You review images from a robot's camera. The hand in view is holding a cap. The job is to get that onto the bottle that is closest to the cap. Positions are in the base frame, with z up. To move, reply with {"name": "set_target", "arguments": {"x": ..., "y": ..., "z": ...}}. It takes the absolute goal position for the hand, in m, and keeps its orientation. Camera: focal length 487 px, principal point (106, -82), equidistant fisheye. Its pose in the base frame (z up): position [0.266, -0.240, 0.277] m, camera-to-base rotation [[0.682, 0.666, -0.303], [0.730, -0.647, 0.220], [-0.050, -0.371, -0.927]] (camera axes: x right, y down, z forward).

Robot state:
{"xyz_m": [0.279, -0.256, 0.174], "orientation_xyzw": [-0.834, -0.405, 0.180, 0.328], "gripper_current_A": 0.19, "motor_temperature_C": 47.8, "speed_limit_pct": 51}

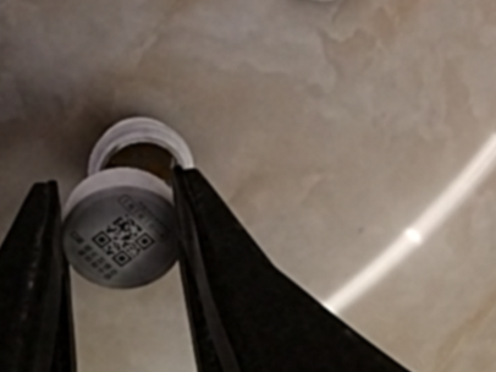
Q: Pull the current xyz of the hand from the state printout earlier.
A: [0.279, -0.256, 0.174]
